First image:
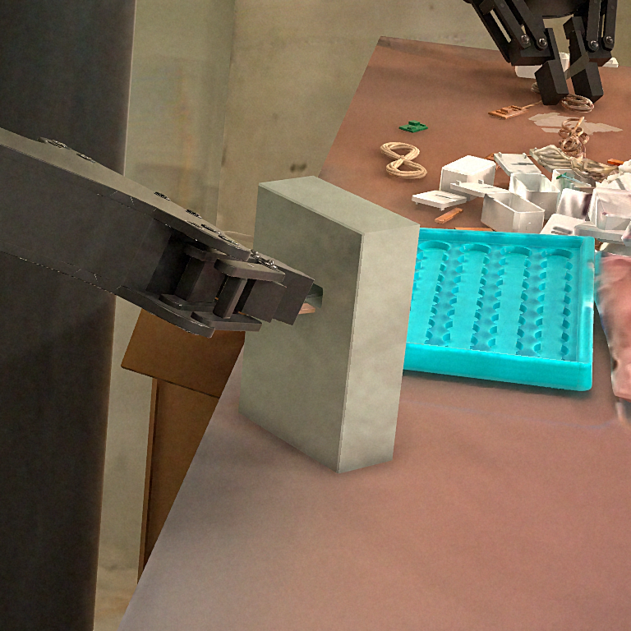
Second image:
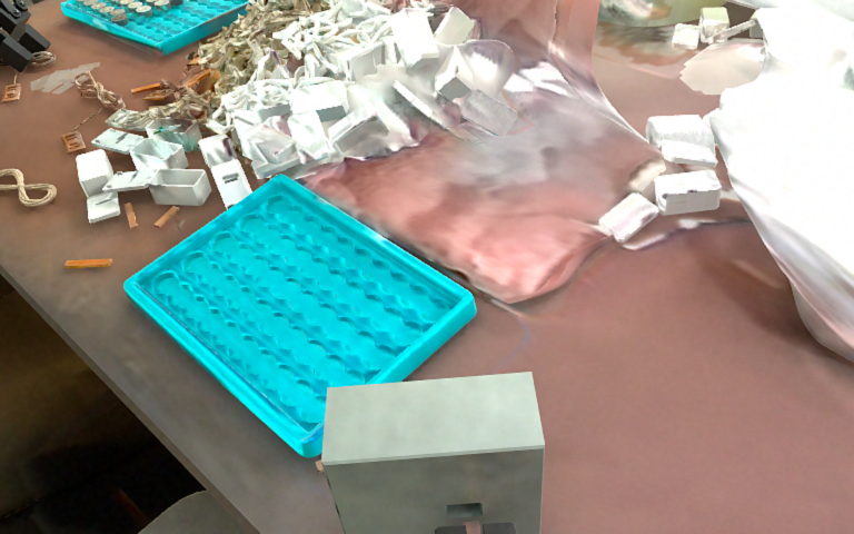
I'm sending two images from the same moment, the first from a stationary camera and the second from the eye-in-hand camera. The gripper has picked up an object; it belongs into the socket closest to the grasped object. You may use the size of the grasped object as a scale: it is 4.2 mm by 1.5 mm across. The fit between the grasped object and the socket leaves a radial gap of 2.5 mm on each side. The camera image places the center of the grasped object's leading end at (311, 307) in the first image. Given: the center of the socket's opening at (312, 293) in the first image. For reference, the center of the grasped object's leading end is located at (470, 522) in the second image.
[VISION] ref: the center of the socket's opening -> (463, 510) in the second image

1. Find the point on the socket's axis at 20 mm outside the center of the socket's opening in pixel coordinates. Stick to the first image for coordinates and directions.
(259, 303)

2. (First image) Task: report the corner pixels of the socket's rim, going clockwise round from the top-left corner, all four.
(304, 278), (323, 288), (321, 308), (302, 298)

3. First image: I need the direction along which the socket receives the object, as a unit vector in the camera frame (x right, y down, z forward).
[0.78, -0.15, 0.61]

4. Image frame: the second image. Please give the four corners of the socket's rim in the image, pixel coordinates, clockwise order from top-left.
(444, 505), (481, 502), (482, 515), (446, 518)

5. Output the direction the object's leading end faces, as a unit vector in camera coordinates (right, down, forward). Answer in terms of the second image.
[-0.03, -0.62, 0.78]

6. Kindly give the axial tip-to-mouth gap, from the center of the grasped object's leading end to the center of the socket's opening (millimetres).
1.4 mm

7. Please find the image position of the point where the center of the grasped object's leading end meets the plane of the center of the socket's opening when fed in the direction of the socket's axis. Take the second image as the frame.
(470, 517)

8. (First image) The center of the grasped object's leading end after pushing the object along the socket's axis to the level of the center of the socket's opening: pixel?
(314, 307)

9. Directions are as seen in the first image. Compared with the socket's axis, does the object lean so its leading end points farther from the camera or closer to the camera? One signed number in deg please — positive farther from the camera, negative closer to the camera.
1.9

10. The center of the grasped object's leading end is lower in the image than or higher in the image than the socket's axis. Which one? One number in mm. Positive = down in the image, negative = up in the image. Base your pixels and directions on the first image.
4.1

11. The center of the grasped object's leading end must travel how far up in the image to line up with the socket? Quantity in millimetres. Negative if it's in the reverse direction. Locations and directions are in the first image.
4.1
